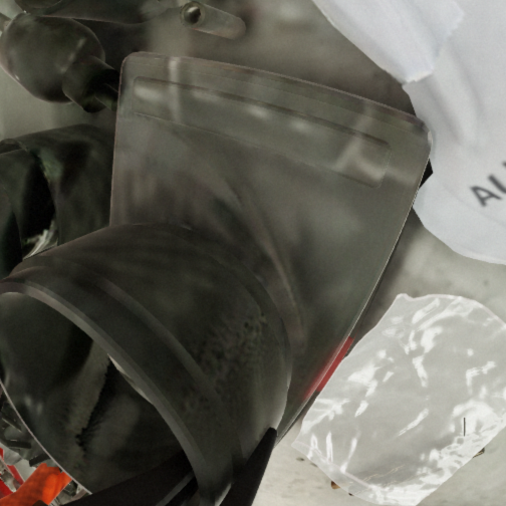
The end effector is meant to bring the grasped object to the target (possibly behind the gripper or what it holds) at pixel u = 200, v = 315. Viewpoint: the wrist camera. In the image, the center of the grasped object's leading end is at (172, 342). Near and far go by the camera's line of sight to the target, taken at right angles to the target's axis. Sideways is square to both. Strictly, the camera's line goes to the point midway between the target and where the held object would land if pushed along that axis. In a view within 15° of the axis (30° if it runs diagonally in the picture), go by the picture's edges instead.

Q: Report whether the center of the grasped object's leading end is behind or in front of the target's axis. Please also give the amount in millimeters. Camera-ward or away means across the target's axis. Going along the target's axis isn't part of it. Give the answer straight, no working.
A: 16.1 mm behind
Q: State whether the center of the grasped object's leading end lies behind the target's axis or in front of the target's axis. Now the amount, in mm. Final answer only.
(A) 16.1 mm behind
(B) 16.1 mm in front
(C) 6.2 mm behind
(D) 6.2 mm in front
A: A
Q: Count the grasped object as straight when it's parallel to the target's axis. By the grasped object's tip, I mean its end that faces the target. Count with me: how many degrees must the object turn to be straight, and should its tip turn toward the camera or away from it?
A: 3 degrees, toward the camera.
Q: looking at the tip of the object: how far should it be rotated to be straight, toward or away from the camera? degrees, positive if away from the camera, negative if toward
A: -3°
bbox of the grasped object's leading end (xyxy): [85, 223, 291, 434]
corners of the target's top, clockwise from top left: (120, 59), (426, 135), (247, 473), (105, 379)
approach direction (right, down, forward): [0.59, -0.36, 0.73]
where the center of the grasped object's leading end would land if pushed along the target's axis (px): (183, 331)
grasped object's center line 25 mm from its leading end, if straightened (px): (138, 373)
